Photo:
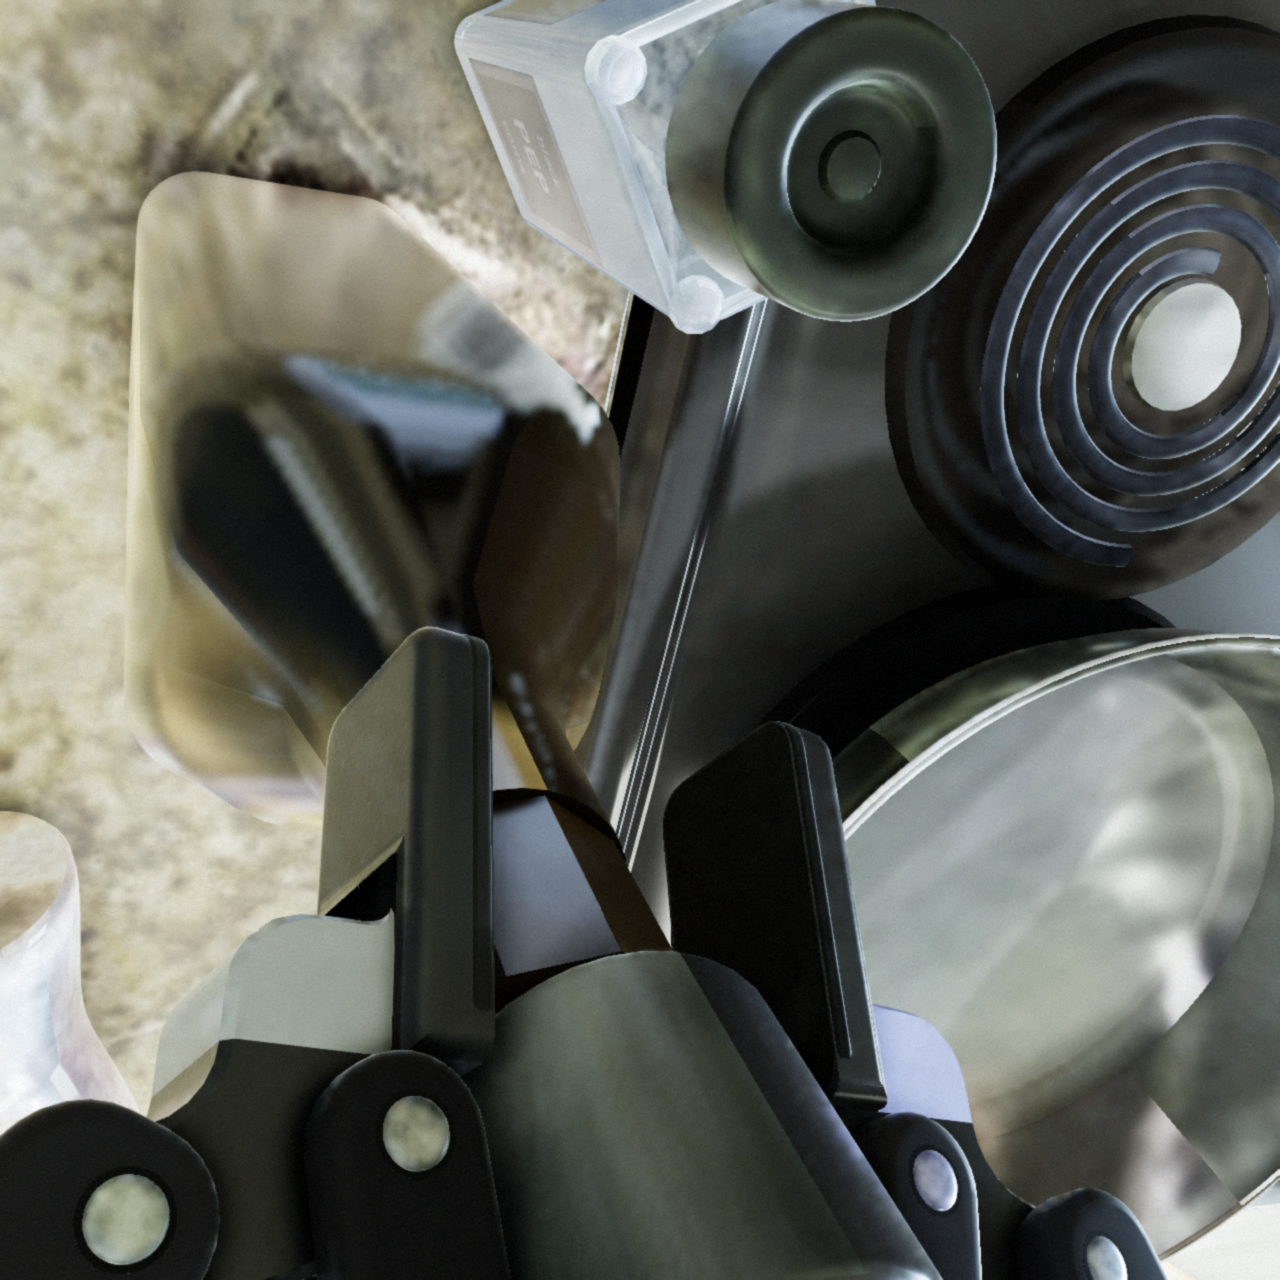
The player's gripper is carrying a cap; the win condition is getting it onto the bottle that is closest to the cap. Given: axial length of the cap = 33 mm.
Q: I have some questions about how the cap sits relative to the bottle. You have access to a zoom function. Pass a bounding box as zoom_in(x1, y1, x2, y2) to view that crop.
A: zoom_in(250, 720, 810, 1280)
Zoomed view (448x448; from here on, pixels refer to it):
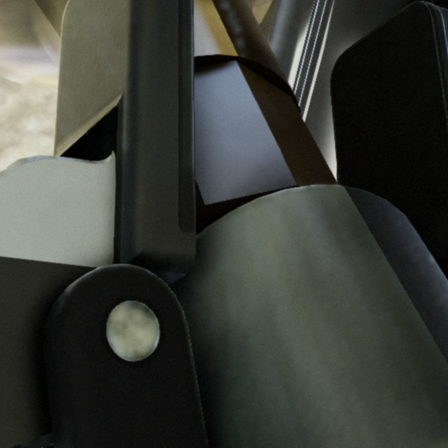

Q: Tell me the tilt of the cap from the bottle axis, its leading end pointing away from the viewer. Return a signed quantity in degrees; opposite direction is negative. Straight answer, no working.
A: -3

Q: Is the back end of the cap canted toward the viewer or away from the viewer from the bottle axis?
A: Away
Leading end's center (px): (282, 294)
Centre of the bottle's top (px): (254, 282)
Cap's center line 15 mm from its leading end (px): (335, 408)
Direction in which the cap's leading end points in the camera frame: [-0.35, -0.45, 0.82]
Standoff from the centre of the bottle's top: 3.1 mm
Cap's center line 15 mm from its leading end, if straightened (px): (329, 405)
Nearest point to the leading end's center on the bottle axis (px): (263, 302)
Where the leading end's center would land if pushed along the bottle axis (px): (274, 274)
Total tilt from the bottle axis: 3 deg
